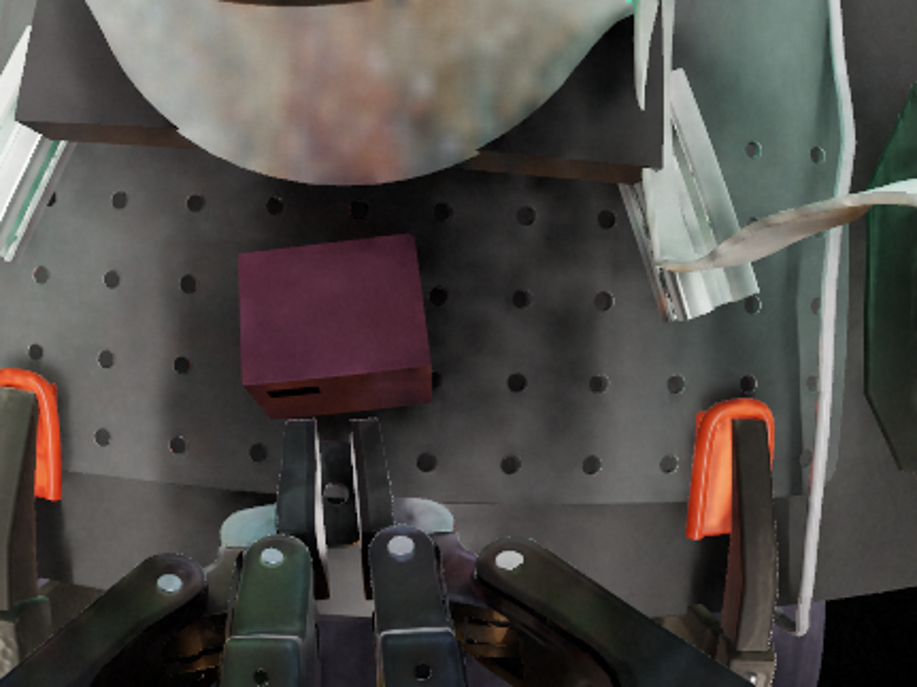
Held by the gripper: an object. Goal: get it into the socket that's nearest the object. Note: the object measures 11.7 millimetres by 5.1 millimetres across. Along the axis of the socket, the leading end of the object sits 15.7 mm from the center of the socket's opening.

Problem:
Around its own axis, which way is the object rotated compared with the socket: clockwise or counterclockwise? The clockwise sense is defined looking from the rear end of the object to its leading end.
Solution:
Clockwise

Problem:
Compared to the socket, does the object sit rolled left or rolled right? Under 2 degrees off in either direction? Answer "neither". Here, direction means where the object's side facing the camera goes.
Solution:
Right

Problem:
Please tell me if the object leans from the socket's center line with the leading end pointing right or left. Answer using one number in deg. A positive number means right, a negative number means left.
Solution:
0.2

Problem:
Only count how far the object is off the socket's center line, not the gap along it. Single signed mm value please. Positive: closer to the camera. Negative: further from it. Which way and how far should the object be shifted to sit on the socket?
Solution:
-8.3
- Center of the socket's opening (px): (293, 392)
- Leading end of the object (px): (331, 442)
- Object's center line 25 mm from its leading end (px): (339, 545)
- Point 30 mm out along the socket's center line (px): (301, 508)
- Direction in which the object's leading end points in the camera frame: [-0.09, -0.87, 0.48]
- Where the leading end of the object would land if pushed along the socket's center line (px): (326, 380)
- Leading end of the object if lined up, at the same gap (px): (297, 452)
